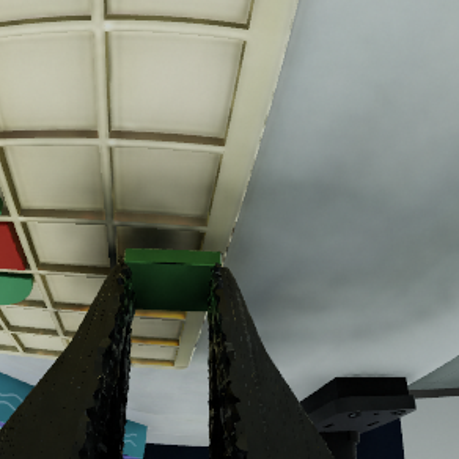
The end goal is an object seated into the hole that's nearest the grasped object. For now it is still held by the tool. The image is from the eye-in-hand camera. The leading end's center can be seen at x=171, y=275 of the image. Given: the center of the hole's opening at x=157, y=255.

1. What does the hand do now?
Twist the object 2° clockwise, as seen from its rear end. Move the object 0.0047 m left and 0.0054 m away from the camera. Then guide it straight in.
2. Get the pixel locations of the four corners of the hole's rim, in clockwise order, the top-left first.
x=113, y=225, x=206, y=232, x=195, y=281, x=117, y=276
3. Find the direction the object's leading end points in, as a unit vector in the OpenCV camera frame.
[0.05, -0.85, 0.53]
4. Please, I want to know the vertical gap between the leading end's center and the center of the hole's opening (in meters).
0.0109
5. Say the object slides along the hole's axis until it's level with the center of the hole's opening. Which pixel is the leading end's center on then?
x=173, y=246
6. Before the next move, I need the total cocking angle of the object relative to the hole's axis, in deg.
1
